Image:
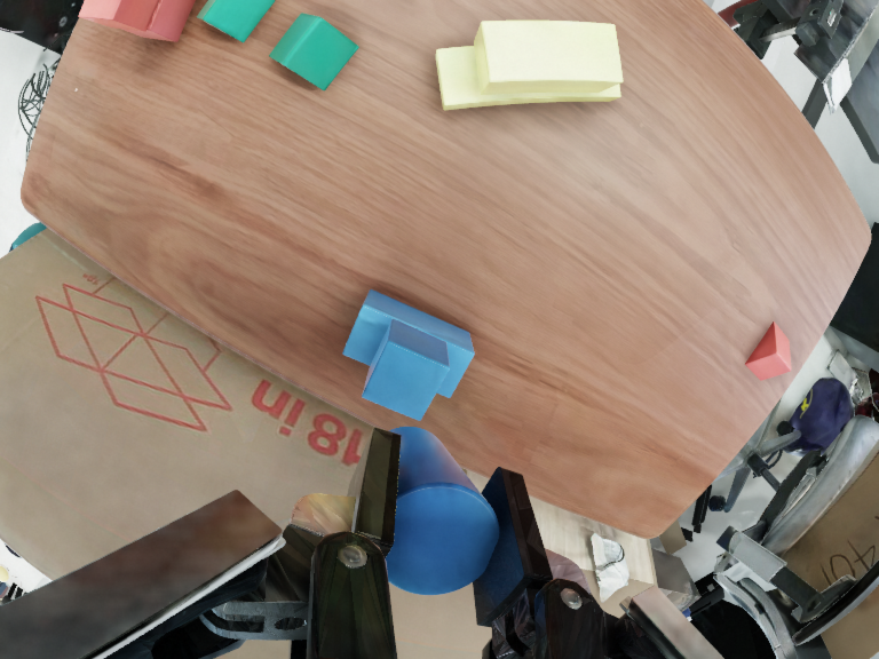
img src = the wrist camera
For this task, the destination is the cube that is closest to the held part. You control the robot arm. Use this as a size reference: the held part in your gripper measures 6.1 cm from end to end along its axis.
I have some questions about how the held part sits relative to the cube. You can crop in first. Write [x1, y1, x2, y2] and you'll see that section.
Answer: [220, 159, 720, 659]
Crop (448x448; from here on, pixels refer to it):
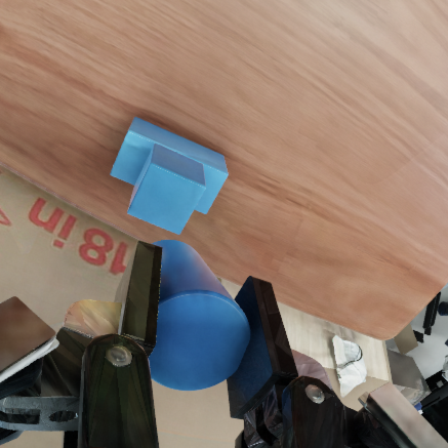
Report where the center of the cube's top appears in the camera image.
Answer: (165, 201)
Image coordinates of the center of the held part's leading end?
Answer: (168, 275)
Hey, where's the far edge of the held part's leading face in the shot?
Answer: (167, 309)
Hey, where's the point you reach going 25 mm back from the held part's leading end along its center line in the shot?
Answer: (176, 296)
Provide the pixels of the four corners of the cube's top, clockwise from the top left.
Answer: (150, 162), (207, 187), (179, 236), (125, 214)
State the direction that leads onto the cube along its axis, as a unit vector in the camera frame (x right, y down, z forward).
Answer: [-0.03, -0.36, 0.93]
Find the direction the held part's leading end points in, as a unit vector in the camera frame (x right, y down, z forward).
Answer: [-0.18, 0.02, 0.98]
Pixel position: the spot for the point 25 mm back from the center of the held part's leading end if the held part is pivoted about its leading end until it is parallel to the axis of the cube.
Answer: (166, 319)
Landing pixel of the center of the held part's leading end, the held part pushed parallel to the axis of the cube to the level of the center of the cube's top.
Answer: (171, 222)
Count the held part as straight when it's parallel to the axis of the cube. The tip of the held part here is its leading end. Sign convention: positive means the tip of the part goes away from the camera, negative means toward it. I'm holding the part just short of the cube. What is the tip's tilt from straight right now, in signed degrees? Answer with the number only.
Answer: 23
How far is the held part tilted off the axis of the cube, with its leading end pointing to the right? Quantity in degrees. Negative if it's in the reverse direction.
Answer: -6
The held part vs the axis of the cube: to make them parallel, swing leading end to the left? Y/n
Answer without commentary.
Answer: No
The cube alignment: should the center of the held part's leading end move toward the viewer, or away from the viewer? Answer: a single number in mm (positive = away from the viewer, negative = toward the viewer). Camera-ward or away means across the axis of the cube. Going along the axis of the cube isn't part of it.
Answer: -11.8
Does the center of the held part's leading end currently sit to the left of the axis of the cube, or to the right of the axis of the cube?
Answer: Right
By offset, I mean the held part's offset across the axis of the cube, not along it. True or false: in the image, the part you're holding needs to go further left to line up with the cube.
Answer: True
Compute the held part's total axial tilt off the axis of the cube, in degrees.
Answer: 24
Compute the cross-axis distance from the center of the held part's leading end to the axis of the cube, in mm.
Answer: 12.3
